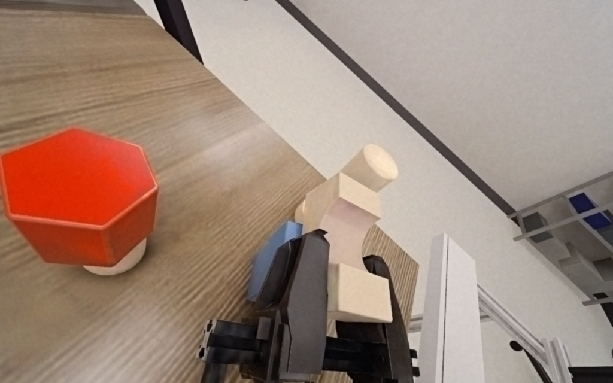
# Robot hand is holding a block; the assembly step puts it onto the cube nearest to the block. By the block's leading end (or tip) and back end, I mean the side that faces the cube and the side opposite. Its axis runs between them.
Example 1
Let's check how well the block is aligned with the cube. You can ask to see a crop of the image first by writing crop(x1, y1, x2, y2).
crop(210, 150, 400, 340)
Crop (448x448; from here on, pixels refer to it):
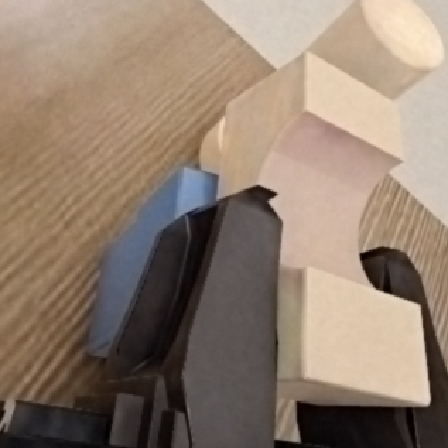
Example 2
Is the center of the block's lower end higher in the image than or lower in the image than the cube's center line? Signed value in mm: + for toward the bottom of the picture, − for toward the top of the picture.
5.5
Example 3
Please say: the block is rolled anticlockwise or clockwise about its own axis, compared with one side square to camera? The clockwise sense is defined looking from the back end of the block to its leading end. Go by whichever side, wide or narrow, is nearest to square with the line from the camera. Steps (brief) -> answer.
Across its leading end, its midline runs from (259,394) to (271,126)
Square to the camera, that would run from (316,383) to (221,117)
So it's rolled about 30° clockwise
So: Clockwise
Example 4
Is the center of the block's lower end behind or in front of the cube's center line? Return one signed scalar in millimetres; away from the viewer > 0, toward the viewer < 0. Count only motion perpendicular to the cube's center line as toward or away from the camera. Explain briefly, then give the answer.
Leading end at (266,241), cube at (232,234)
Gap along the axis ≈ 6.0 mm
Pushed straight on, it lands at (252,250)
Its miss has a component of 7.3 px away from the viewer
Scale that way ≈ 3.43 px/mm
Offset = 7.3 / 3.43 = 2.1 mm
So: 2.1
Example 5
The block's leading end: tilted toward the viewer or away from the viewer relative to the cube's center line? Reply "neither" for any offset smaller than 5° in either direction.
neither
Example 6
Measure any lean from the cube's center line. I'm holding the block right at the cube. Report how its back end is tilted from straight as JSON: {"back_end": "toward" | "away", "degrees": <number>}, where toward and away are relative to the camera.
{"back_end": "away", "degrees": 2}
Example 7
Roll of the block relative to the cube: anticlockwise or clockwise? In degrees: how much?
Clockwise, 1°
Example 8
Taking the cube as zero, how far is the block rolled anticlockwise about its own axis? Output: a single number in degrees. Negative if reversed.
-1
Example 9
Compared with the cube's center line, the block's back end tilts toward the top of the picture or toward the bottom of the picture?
Down
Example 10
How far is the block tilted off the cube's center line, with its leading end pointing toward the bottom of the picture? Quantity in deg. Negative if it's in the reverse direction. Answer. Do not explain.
-9
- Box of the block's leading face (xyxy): [196, 103, 314, 405]
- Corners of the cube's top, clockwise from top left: (178,160), (283,192), (290,312), (168,287)
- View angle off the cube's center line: 38°
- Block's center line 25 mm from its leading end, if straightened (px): (337,195)
